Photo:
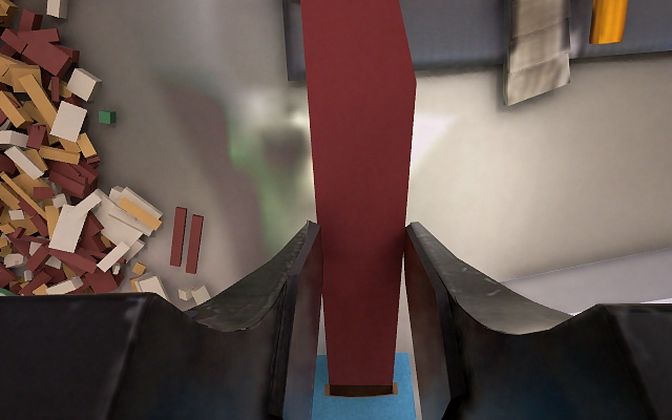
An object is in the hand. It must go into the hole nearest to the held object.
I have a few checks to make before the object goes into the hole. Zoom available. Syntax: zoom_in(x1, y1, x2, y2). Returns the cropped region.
zoom_in(210, 140, 480, 410)
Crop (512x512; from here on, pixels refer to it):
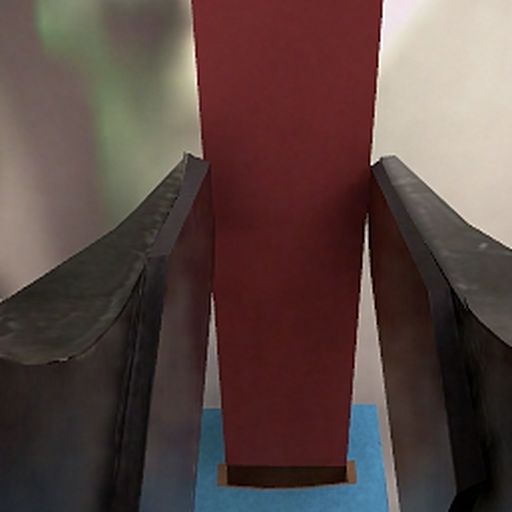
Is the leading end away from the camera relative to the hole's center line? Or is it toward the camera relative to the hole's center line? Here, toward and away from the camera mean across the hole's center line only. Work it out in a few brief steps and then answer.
Leading end at (285, 458), hole at (286, 475)
Gap along the axis ≈ 13.0 mm
Pushed straight in, it lands at (287, 483)
Its miss has a component of 8.4 px toward the camera
Scale that way ≈ 4.1 px/mm
Offset = 8.4 / 4.1 = 2.0 mm
Answer: Toward
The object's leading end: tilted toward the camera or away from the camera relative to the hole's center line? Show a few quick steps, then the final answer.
If it were straight, the object would be seen about 26° from end-on
It's seen about 33° from end-on
Its back end leans 33 - 26 = 7° away from the camera, so its leading end points toward the camera
Answer: Toward
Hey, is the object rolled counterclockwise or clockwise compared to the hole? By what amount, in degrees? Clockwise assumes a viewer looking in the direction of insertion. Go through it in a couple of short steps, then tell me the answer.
Across its leading end, its midline runs from (226, 457) to (346, 458)
Matched to the hole, that would run from (226, 459) to (346, 457)
So it's rolled about 1° clockwise
Answer: 1° clockwise
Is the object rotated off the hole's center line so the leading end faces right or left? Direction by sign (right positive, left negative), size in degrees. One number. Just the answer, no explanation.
-1
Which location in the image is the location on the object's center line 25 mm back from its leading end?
(285, 388)
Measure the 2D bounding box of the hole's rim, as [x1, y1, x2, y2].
[226, 462, 347, 487]
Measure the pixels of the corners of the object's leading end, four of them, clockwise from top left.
(226, 450), (345, 450), (346, 466), (225, 465)
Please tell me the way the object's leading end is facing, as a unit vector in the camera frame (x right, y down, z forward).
[0.04, 0.81, 0.59]
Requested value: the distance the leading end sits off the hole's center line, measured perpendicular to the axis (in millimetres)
2.1
